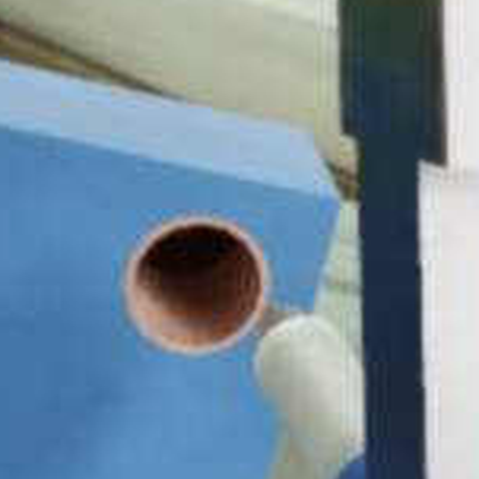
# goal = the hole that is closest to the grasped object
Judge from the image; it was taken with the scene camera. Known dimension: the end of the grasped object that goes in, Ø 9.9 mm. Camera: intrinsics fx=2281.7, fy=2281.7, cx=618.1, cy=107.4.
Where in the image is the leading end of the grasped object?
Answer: (268, 306)
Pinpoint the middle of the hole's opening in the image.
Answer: (197, 285)
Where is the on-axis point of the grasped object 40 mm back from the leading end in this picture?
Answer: (352, 445)
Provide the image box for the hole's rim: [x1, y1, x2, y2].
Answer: [132, 223, 261, 346]
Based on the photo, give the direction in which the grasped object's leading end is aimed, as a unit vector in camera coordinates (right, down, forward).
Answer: [-0.34, -0.26, 0.90]
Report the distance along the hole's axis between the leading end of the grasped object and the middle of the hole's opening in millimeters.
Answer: 19.6 mm
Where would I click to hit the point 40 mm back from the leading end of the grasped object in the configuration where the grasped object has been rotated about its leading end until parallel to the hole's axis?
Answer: (306, 421)
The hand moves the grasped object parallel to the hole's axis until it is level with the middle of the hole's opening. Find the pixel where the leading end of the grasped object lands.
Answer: (253, 262)
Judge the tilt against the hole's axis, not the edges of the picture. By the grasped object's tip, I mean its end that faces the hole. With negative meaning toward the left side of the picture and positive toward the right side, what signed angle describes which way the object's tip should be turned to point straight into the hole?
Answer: +5°
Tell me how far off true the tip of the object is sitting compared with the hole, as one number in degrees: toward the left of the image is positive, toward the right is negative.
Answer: 5°
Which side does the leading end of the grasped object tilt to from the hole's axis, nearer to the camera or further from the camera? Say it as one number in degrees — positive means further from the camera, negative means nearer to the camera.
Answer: -6
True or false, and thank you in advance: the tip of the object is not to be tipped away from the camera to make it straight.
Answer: False
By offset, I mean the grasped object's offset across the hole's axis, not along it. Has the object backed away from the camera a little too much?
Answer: No
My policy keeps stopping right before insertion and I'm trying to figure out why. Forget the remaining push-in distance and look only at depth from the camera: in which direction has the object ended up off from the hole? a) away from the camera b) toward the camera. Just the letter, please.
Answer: b
